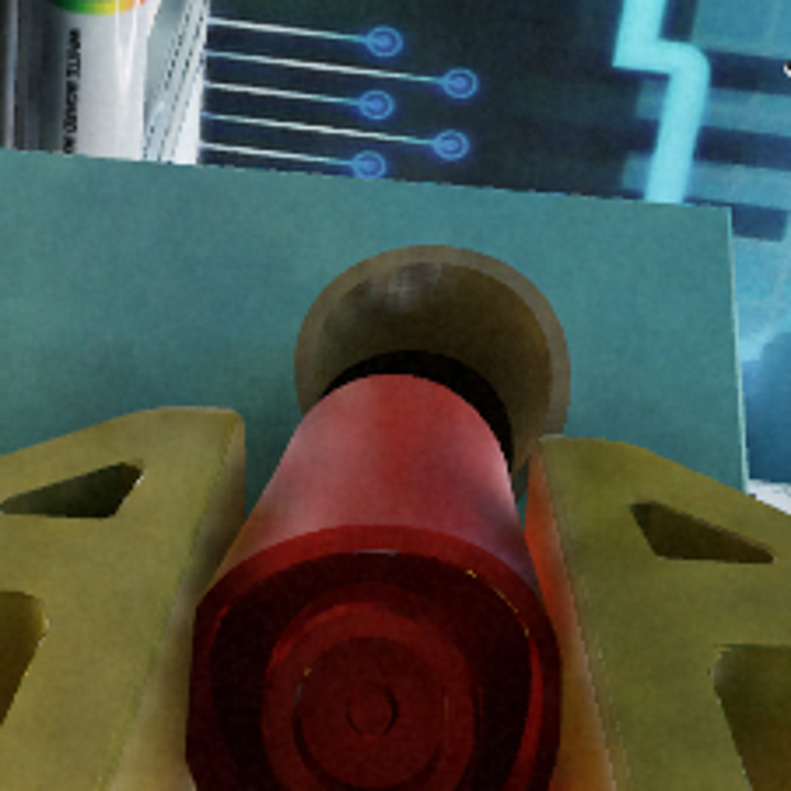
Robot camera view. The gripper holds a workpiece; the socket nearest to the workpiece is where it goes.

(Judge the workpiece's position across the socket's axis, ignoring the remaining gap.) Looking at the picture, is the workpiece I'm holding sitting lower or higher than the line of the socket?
lower
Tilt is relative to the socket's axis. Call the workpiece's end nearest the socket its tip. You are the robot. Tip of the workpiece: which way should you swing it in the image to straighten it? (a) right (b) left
b
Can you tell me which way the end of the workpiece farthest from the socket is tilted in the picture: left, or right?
Left
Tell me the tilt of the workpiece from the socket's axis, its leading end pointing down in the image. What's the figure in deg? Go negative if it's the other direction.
-26
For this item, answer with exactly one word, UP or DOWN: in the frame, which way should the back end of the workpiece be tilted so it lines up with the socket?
UP
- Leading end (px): (394, 493)
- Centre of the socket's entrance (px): (434, 377)
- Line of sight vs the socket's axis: 16 degrees
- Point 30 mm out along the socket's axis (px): (477, 233)
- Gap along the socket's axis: 5 mm
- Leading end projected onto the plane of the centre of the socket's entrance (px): (389, 509)
